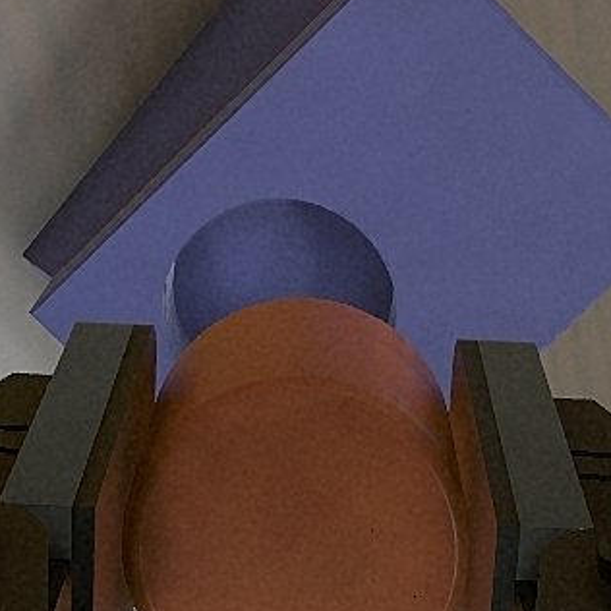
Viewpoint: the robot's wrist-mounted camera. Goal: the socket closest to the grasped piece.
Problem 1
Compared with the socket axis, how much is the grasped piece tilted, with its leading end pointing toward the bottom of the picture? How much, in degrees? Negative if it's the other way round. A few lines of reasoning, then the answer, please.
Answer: Leading end at [300, 443]
20 mm back along its center line: [296, 530]
If it were straight, that would be at [294, 527]
The difference has a component of 2.9 px toward the bottom of the picture
At about 12.04 px/mm, that's 2.9 / 12.04 = 0.2 mm
Its back end leans asin(0.2 / 20) = 1° that way, so its leading end points toward the top of the picture
Answer: -1

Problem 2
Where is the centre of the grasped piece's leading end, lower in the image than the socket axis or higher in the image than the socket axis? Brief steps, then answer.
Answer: Leading end at [300, 443], socket at [279, 313]
Gap along the axis ≈ 84.4 mm
Pushed straight in, it lands at [316, 240]
Its miss has a component of 73.1 px toward the top of the picture
Scale that way ≈ 7.05 px/mm
Offset = 73.1 / 7.05 = 10.4 mm
Answer: Higher

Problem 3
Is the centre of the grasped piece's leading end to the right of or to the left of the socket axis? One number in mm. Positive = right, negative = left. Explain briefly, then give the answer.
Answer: Leading end at [300, 443], socket at [279, 313]
Gap along the axis ≈ 84.4 mm
Pushed straight in, it lands at [316, 240]
Its miss has a component of 37.2 px right
Scale that way ≈ 7.22 px/mm
Offset = 37.2 / 7.22 = 5.2 mm
Answer: 5.2

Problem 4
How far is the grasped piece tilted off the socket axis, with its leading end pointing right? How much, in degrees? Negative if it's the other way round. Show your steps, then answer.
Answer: Leading end at [300, 443]
20 mm back along its center line: [296, 530]
If it were straight, that would be at [294, 527]
The difference has a component of 2.3 px right
At about 12.58 px/mm, that's 2.3 / 12.58 = 0.2 mm
Its back end leans asin(0.2 / 20) = 1° that way, so its leading end points left
Answer: -1
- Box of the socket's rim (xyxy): [161, 198, 396, 427]
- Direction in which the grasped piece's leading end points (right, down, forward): [0.00, -0.15, 0.99]
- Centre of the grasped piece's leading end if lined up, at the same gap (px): [244, 552]
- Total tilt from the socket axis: 1°
